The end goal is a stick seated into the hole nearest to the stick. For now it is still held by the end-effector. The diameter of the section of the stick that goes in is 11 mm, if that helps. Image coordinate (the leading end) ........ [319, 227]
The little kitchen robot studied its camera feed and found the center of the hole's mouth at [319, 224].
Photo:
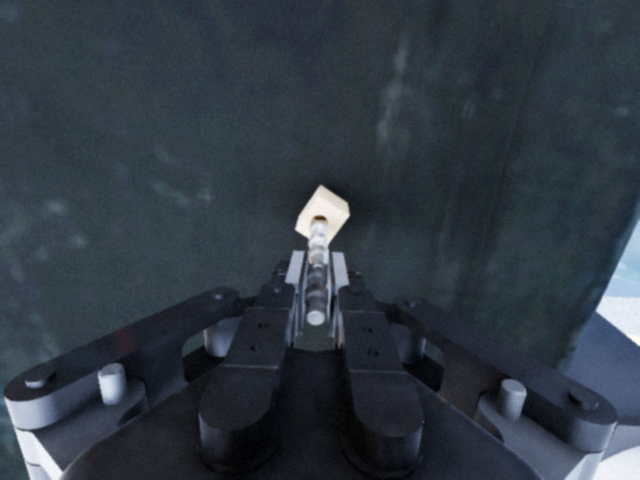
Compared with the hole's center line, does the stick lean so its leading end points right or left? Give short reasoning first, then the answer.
Leading end at [319, 227]
50 mm back along its center line: [317, 276]
If it were straight, that would be at [315, 266]
The difference has a component of 3.1 px right
At about 2.18 px/mm, that's 3.1 / 2.18 = 1.4 mm
Its rear end leans asin(1.4 / 50) = 2° that way, so its leading end points left
Answer: Left
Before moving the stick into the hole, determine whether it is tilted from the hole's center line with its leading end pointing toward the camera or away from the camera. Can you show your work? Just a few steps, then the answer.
If it were straight, the stick would be seen about 21° from end-on
It's seen about 26° from end-on
Its rear end leans 26 - 21 = 5° away from the camera, so its leading end points toward the camera
Answer: Toward
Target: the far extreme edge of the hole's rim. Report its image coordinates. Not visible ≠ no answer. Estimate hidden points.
[318, 233]
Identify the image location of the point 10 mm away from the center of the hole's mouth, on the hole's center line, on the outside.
[318, 230]
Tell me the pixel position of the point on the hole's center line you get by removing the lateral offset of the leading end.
[319, 227]
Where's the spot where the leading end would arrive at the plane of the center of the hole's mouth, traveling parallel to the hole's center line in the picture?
[319, 225]
